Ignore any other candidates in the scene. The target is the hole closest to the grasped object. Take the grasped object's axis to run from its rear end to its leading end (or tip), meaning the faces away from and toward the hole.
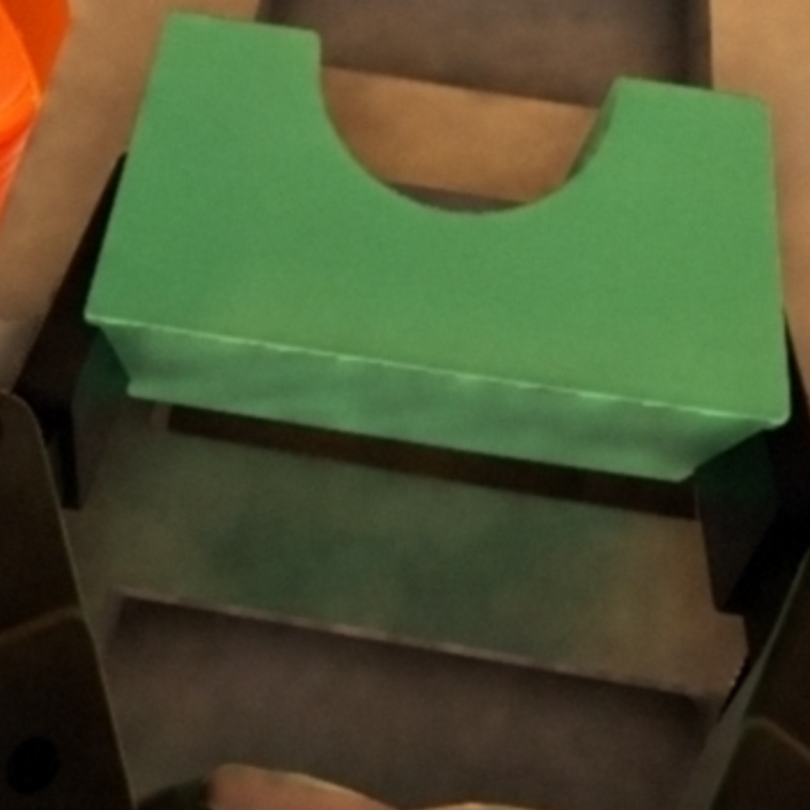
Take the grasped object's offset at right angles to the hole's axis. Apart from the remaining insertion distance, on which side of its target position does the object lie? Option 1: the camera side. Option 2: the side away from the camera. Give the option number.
2

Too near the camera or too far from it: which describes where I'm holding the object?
Too far from it.

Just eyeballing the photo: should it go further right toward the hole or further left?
It should go further right.

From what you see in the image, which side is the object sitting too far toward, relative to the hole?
The left

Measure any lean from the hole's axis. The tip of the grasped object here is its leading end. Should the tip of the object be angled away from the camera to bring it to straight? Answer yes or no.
no

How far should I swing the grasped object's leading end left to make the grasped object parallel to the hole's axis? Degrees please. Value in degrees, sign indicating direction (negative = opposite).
0

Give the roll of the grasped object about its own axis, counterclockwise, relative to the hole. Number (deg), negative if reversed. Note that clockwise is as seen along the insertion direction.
1

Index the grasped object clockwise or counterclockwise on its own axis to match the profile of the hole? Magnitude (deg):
1° clockwise

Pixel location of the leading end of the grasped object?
[421, 297]

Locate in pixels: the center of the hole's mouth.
[451, 325]

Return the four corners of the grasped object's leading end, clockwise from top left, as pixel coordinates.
[193, 136], [681, 208], [686, 486], [126, 399]

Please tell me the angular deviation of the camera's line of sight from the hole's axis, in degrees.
18

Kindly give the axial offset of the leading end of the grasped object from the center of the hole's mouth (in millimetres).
1.8

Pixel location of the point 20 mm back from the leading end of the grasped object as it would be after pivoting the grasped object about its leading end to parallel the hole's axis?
[434, 246]

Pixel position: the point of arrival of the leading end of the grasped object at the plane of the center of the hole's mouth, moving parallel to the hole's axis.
[420, 302]
